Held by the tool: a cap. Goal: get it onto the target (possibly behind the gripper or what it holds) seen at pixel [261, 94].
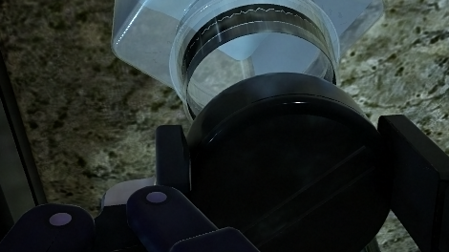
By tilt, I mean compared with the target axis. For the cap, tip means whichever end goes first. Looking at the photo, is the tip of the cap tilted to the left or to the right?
To the left.
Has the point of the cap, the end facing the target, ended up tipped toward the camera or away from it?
Away from it
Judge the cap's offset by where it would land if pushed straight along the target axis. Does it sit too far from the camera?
Yes.
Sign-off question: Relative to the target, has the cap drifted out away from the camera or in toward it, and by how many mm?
Out away from the camera, 6.0 mm
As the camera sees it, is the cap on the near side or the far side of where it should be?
the far side
